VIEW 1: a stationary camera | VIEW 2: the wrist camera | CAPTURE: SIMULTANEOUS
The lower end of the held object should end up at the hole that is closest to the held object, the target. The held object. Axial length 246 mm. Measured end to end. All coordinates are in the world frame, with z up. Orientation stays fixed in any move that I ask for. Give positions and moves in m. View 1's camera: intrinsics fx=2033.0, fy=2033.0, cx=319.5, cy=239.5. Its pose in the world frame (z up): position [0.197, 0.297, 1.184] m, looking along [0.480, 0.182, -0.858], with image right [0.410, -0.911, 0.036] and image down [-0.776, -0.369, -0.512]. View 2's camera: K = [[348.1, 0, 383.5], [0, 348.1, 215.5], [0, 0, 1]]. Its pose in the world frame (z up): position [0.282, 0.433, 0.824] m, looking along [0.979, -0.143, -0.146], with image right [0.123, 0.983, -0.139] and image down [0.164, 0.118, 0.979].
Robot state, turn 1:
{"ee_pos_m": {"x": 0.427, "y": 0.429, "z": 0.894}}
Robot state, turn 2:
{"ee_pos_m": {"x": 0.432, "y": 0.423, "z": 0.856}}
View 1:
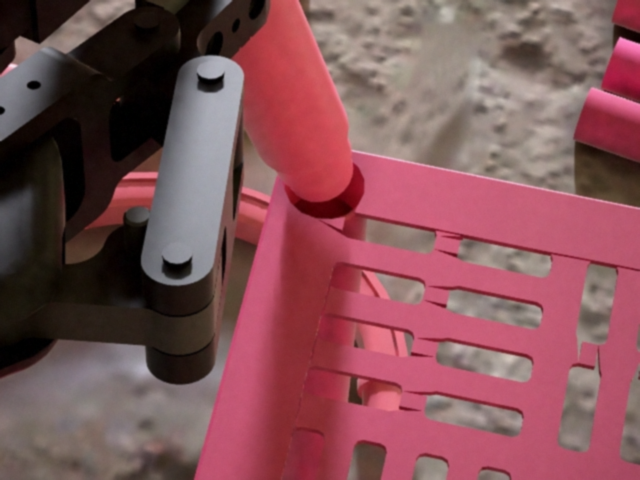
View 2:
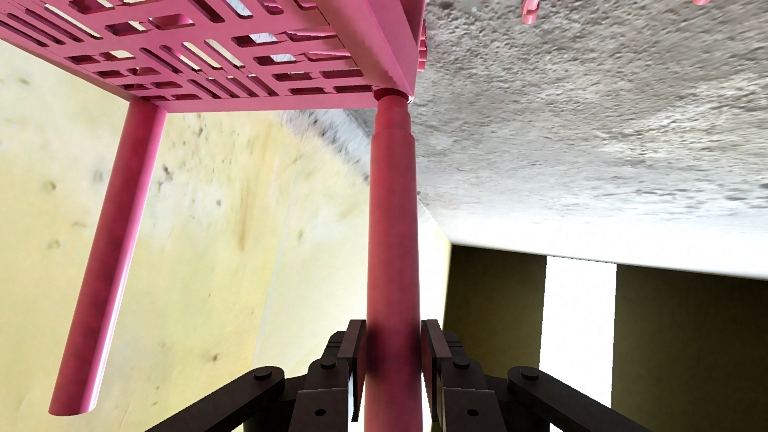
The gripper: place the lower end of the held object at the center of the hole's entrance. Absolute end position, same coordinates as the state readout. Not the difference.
{"x": 0.432, "y": 0.421, "z": 0.851}
